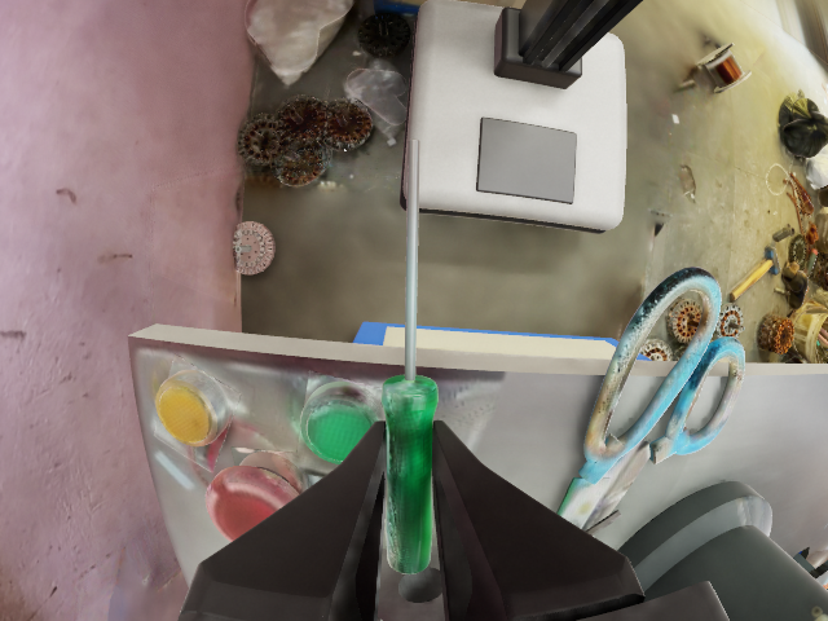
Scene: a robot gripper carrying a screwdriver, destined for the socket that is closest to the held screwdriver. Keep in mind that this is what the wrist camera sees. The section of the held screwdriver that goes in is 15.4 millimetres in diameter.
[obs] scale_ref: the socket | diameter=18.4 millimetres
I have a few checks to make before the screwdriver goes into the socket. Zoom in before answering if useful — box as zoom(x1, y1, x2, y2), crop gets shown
zoom(300, 390, 530, 620)
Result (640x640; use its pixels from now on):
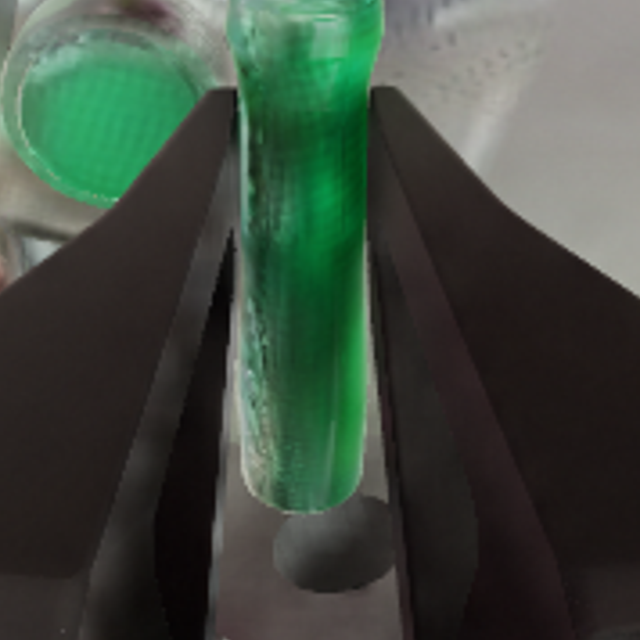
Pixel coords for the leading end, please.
(302, 490)
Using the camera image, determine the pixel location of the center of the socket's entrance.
(339, 541)
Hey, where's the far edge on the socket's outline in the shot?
(323, 497)
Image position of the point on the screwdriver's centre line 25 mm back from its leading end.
(303, 354)
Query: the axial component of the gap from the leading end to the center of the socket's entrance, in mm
12.1
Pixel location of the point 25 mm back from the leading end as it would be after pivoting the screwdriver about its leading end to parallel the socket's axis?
(255, 357)
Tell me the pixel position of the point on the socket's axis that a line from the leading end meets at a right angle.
(320, 488)
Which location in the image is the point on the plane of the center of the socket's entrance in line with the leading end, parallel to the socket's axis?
(322, 543)
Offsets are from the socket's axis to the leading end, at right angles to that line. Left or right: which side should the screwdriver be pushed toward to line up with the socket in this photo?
right
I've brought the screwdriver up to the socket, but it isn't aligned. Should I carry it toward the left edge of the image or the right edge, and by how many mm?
The right edge, 2.3 mm
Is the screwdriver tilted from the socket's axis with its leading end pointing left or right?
Left
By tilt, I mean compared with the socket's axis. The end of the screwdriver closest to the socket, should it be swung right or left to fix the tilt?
It should be swung right.
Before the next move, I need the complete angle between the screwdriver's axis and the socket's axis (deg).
13
